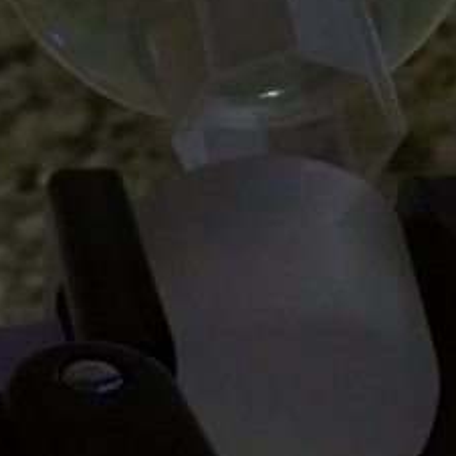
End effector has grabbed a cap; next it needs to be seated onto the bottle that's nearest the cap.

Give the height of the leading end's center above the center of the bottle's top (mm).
15.0
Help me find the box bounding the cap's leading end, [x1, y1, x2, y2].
[100, 152, 406, 370]
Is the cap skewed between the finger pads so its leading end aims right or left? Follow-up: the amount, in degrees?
1° right
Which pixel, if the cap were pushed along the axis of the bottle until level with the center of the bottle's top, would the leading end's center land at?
(230, 159)
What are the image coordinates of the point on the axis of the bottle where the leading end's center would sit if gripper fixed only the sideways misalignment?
(315, 244)
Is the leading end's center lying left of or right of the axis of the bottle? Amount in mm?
6.0 mm left
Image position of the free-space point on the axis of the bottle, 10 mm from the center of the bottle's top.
(306, 207)
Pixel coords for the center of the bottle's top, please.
(289, 137)
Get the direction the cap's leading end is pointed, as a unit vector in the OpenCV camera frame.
[0.04, -0.62, 0.78]
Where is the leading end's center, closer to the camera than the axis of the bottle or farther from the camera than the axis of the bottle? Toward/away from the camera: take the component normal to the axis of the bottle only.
Farther
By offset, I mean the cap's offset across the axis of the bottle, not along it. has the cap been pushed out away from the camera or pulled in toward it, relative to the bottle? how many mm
pushed out away from the camera, 1.3 mm
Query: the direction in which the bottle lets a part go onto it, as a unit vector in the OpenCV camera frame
[0.03, -0.63, 0.77]
